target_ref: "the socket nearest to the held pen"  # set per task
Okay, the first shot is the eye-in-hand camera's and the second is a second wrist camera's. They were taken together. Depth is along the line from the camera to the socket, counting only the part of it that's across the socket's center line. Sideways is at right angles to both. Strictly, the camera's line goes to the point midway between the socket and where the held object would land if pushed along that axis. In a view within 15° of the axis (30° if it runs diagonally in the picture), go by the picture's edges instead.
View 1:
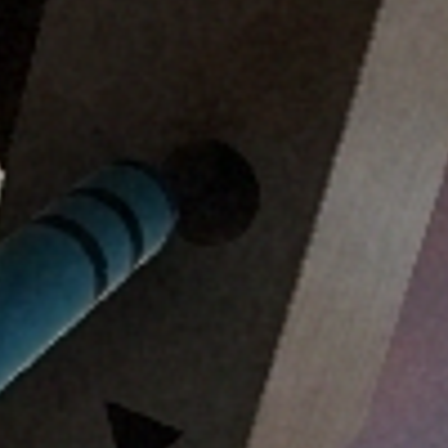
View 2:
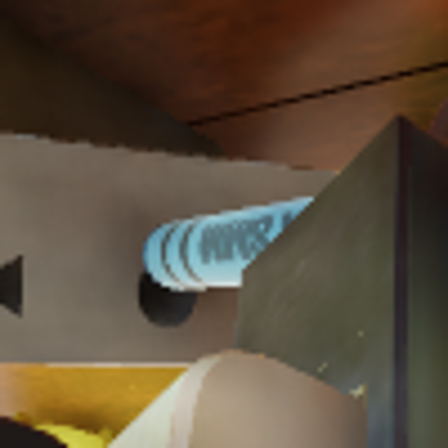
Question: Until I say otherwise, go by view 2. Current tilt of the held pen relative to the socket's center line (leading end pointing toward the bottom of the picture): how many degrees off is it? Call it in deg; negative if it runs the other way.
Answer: 0
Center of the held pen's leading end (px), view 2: x=170, y=256
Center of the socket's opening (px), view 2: x=167, y=293
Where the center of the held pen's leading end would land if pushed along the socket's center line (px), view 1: x=151, y=195
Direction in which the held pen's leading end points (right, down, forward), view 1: [0.52, -0.35, 0.78]
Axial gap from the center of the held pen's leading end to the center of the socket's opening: 3.5 mm
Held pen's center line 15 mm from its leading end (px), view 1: x=49, y=272
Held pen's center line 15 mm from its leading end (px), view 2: x=218, y=250
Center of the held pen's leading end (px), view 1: x=134, y=202
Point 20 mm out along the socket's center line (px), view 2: x=261, y=291
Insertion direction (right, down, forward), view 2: [-0.65, 0.15, 0.74]

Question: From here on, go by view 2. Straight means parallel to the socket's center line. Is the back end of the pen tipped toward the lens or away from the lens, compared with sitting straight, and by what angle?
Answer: Toward the lens, 11°

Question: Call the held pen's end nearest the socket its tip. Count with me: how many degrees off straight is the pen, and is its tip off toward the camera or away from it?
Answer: 11 degrees, away from the camera.

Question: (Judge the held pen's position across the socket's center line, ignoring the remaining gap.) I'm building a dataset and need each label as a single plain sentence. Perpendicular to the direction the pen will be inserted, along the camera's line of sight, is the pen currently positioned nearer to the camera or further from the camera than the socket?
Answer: It is positioned nearer to the camera.

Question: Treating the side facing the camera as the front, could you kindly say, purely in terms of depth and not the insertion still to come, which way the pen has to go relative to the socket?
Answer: Toward the back
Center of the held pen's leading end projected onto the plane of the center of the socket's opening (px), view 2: x=156, y=257
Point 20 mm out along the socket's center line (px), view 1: x=108, y=238
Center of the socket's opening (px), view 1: x=206, y=193
